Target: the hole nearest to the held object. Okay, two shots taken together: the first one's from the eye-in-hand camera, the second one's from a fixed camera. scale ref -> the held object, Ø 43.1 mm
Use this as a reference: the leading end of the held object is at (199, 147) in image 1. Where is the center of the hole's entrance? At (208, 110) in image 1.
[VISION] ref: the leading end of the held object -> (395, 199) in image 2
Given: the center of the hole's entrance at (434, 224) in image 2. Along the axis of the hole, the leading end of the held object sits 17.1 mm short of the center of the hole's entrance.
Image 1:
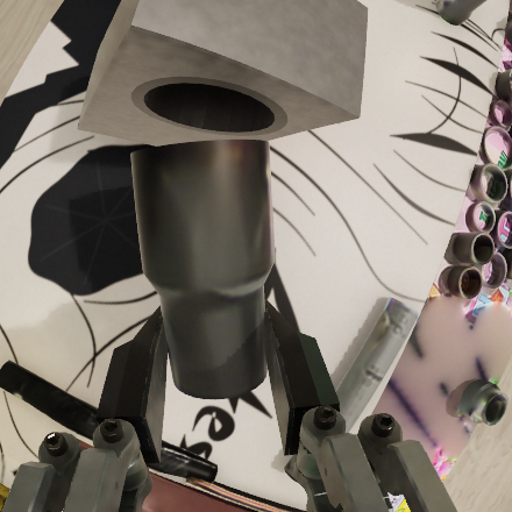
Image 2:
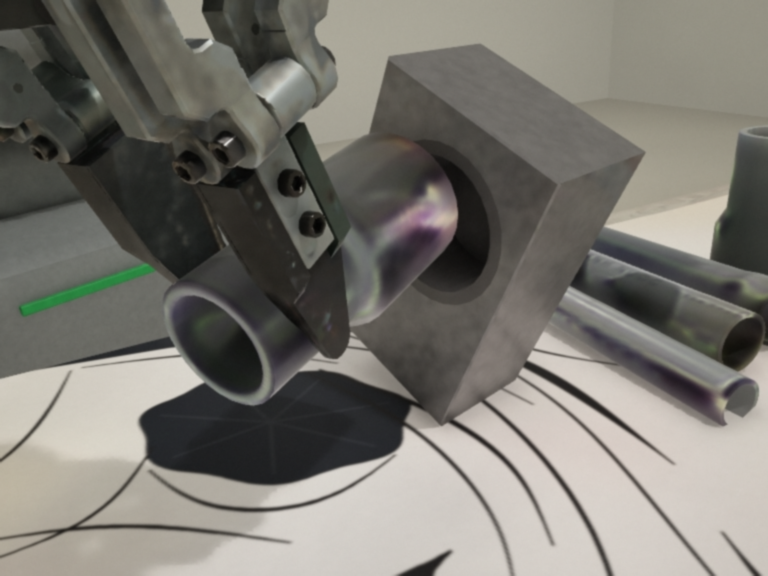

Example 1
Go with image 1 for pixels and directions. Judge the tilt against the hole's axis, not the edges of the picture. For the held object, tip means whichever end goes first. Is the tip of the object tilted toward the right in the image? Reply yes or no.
no

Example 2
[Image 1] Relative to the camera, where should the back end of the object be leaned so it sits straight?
Toward the camera

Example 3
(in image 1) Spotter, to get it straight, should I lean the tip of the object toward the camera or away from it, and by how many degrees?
Away from the camera, 9°

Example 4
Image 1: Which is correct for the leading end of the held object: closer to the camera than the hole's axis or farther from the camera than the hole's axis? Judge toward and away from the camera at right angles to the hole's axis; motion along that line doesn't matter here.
Closer

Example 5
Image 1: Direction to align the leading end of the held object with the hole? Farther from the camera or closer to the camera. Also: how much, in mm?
13 mm farther

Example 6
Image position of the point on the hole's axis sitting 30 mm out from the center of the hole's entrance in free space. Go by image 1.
(193, 192)

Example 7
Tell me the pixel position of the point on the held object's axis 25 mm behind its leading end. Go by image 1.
(205, 225)

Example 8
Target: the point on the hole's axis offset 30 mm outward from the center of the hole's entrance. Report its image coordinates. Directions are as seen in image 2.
(366, 249)

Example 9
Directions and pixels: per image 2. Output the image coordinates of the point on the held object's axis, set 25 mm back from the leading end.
(348, 237)

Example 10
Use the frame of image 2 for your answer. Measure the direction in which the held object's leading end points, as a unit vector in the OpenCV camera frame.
[0.53, -0.51, 0.67]

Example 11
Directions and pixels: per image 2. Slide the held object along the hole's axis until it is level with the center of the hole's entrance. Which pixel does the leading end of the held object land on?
(433, 187)

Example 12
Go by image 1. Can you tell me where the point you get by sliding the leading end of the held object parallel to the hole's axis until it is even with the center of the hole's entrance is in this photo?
(209, 98)

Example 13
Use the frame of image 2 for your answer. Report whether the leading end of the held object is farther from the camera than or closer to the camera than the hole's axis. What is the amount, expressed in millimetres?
5 mm closer

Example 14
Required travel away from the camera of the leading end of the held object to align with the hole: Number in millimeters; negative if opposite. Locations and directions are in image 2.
5
